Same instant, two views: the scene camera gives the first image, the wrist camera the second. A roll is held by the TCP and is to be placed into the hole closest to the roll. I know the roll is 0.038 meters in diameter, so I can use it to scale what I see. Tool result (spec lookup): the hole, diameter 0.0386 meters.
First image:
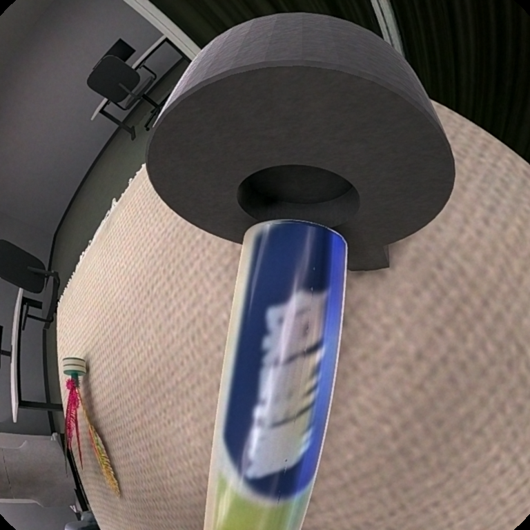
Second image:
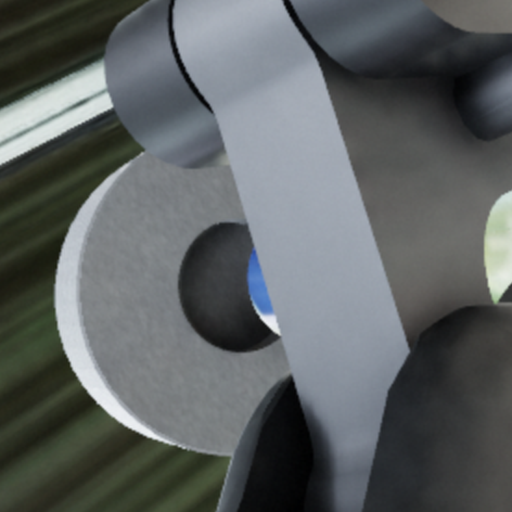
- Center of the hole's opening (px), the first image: (298, 204)
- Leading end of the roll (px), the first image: (295, 240)
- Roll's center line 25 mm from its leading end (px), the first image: (288, 308)
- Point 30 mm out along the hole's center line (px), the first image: (290, 300)
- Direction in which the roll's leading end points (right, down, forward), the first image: [0.14, -0.95, 0.26]
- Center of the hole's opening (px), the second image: (242, 284)
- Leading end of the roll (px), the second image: (305, 276)
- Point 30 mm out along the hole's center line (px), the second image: (281, 278)
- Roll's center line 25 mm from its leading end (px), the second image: (344, 274)
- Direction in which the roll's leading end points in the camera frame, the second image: [-0.44, 0.16, 0.88]
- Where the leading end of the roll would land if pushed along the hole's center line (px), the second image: (299, 277)
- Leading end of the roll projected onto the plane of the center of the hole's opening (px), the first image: (296, 228)
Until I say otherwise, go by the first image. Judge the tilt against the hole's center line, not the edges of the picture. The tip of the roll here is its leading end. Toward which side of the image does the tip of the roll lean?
Right
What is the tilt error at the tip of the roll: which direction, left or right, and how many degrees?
Right, 2°
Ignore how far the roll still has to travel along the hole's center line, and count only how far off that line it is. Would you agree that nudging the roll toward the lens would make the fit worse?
No
